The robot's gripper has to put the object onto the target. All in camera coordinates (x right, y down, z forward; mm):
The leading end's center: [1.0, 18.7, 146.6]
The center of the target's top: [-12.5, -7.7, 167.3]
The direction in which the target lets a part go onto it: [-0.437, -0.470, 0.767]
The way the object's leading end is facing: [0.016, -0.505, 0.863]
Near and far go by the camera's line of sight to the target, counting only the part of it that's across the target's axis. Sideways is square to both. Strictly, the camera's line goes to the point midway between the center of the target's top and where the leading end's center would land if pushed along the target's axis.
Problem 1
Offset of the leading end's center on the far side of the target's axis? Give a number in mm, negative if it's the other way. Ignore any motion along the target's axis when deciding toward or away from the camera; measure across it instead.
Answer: +9.3

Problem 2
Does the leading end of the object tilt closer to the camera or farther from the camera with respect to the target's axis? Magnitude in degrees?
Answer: Farther, 16°

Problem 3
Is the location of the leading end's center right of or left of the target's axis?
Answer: Left

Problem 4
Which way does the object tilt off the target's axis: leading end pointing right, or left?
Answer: Right
